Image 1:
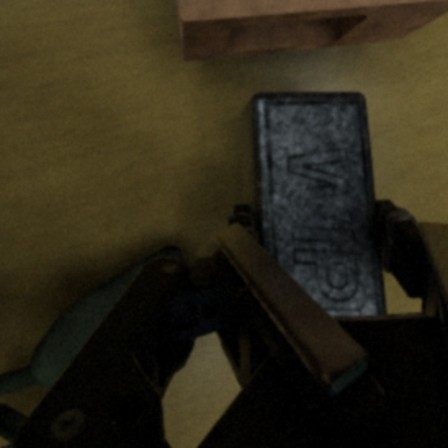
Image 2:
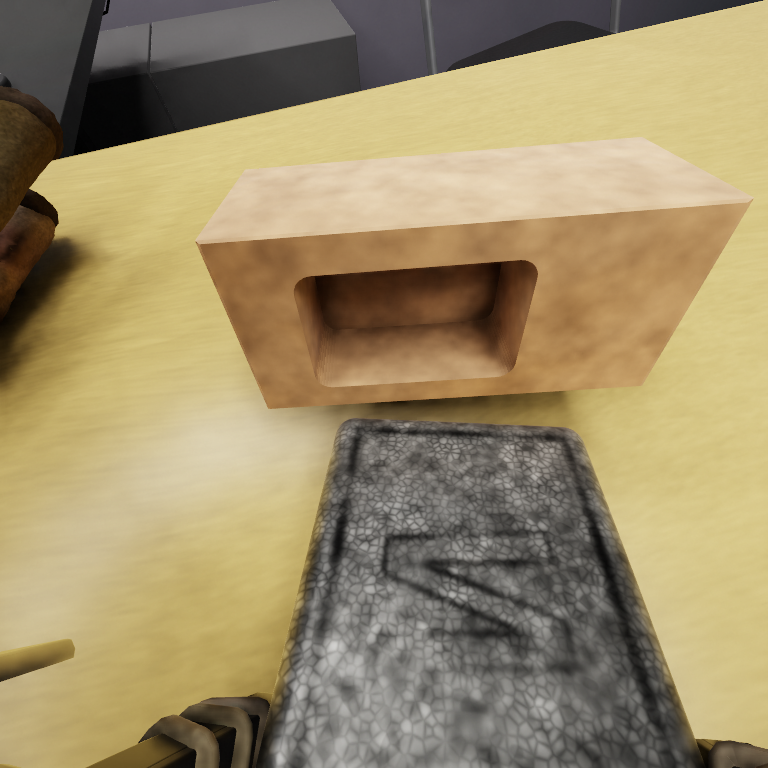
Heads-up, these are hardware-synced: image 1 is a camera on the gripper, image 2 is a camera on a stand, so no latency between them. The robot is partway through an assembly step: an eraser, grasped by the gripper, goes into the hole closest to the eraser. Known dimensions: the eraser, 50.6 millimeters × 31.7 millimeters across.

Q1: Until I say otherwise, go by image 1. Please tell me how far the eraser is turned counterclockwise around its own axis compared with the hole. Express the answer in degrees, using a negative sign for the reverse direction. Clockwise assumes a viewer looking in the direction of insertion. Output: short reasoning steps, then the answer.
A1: Across its leading end, its midline runs from [247, 98] to [349, 97]
Matched to the hole, that would run from [247, 99] to [350, 97]
So it's rolled about 2° clockwise
So: -2
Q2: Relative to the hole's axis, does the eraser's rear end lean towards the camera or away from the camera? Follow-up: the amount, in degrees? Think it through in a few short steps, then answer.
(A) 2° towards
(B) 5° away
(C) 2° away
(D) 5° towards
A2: If it were straight, the eraser would be seen about 83° from end-on
It's seen about 78° from end-on
Its rear end leans 83 - 78 = 5° towards the camera, so its leading end points away from the camera
So: D
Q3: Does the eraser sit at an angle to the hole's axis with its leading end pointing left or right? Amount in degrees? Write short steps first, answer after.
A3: Leading end at [299, 98]
50 mm back along its center line: [308, 212]
If it were straight, that would be at [317, 209]
The difference has a component of 9.2 px left
At about 2.32 px/mm, that's 9.2 / 2.32 = 4.0 mm
Its rear end leans asin(4.0 / 50) = 5° that way, so its leading end points right
So: right, 5°
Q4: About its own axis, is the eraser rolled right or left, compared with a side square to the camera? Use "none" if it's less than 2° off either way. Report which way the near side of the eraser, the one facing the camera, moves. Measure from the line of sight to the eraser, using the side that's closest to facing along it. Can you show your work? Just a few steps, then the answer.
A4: Across its leading end, its midline runs from [247, 98] to [349, 97]
Square to the camera, that would run from [247, 102] to [354, 93]
So it's rolled about 19° right
So: right
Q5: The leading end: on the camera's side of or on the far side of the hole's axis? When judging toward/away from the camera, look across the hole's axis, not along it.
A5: far side
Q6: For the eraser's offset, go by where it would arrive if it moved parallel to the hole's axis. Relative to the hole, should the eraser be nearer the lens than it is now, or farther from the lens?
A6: Nearer
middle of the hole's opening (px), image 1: [290, 35]
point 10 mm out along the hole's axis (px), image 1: [294, 59]
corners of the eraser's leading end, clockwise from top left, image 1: [254, 90], [364, 89], [336, 104], [241, 105]
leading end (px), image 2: [449, 460]
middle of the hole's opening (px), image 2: [414, 332]
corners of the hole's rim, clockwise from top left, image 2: [287, 277], [542, 258], [513, 375], [318, 388]
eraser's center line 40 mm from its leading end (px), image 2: [459, 668]
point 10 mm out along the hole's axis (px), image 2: [418, 360]
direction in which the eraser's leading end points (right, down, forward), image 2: [0.09, -0.67, 0.74]
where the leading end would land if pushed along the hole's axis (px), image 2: [437, 388]
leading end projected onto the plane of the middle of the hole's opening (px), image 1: [291, 48]
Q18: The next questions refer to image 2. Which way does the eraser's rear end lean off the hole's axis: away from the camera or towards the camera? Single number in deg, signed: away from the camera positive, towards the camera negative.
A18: -5
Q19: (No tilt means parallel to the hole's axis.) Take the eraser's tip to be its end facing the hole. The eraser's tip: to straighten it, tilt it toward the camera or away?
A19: Toward, by 5°.
